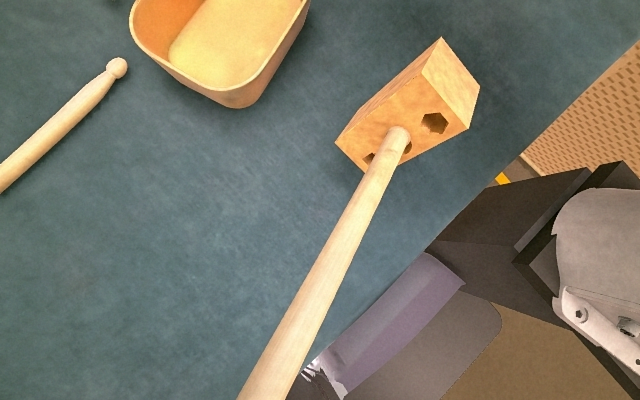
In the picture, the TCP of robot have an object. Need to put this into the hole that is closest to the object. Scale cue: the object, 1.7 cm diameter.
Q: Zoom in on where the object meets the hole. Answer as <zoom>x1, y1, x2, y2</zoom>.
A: <zoom>340, 80, 460, 200</zoom>
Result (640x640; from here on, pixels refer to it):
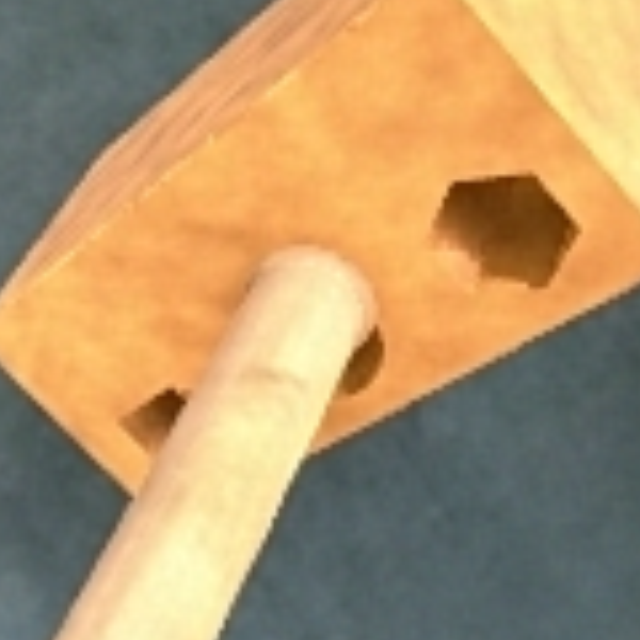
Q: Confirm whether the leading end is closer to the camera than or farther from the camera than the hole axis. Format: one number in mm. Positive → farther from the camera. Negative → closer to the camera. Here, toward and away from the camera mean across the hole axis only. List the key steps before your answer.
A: Leading end at [308, 304], hole at [316, 346]
Gap along the axis ≈ 1.8 mm
Pushed straight in, it lands at [312, 296]
Its miss has a component of 43.8 px closer to the camera
Scale that way ≈ 6.31 px/mm
Offset = 43.8 / 6.31 = 6.9 mm
=> -6.9
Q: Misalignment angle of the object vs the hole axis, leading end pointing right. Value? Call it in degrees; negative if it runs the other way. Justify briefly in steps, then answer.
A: Leading end at [308, 304]
50 mm back along its center line: [172, 564]
If it were straight, that would be at [173, 564]
The difference has a component of 0.9 px left
At about 9.21 px/mm, that's 0.9 / 9.21 = 0.1 mm
Its tail end leans asin(0.1 / 50) = 0° that way
=> 0
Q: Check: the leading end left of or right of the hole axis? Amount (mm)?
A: Left, 3.3 mm
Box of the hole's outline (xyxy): [250, 289, 384, 399]
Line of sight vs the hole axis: 39°
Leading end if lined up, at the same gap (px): [312, 354]
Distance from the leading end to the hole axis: 7.7 mm
